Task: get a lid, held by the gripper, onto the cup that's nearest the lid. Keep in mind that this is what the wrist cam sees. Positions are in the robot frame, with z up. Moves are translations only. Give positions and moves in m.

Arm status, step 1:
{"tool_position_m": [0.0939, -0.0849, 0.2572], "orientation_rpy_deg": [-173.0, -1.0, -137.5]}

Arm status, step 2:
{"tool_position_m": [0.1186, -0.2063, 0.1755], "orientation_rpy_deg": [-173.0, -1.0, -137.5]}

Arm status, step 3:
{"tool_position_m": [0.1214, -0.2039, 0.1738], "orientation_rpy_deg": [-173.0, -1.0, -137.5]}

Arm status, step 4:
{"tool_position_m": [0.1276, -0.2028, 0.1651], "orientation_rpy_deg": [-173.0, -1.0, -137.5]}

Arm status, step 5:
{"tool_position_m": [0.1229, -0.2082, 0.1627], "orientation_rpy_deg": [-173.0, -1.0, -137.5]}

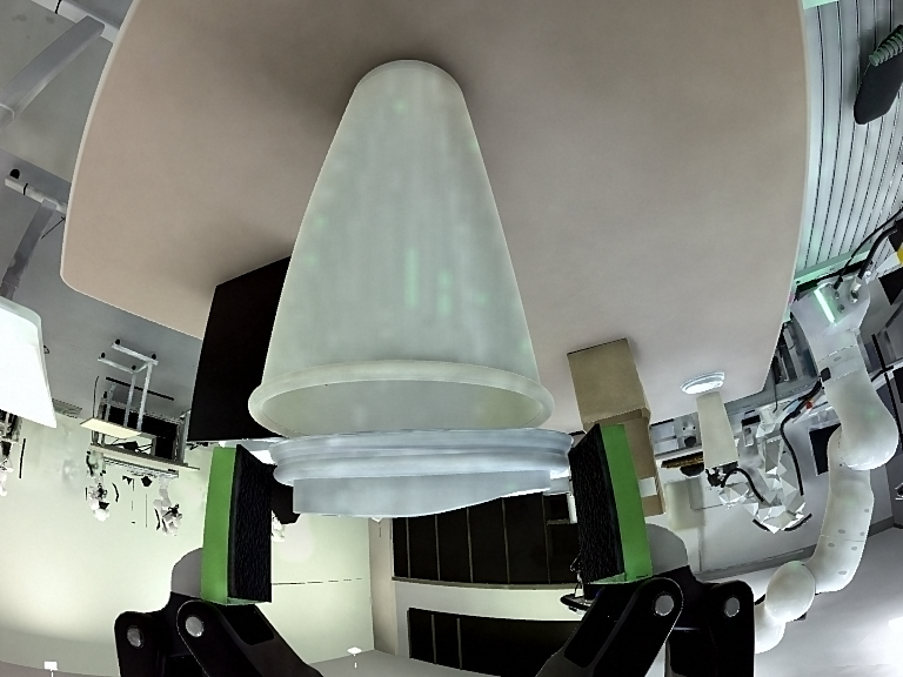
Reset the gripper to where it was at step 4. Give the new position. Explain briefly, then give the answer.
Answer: Now at [0.1229, -0.2082, 0.1627]
Move by [0.0047, 0.0054, 0.0024]
x: 0.1229 + 0.0047 = 0.1276
y: -0.2082 + 0.0054 = -0.2028
z: 0.1627 + 0.0024 = 0.1651
So: [0.1276, -0.2028, 0.1651]
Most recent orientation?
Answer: [-173.0, -1.0, -137.5]
